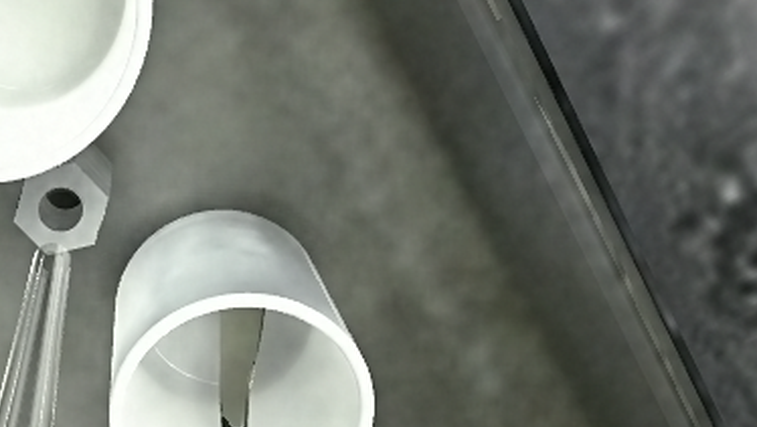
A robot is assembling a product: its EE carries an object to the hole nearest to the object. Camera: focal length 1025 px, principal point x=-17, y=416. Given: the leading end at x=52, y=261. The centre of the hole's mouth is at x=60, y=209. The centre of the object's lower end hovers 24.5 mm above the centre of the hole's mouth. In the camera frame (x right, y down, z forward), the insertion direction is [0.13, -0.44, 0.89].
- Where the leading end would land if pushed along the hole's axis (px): x=58, y=236
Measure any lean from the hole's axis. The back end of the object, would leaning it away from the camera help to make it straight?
Yes
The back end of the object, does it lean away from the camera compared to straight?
No
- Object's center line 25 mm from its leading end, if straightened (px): x=45, y=291
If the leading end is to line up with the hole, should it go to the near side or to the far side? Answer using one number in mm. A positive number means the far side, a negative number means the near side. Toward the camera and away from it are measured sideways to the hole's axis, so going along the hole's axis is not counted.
-7.8
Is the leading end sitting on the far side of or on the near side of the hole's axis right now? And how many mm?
7.8 mm to the far side
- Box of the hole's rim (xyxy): [38, 187, 82, 231]
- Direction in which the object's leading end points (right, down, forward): [0.11, -0.39, 0.92]
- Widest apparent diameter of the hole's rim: 45 px
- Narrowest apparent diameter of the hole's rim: 44 px
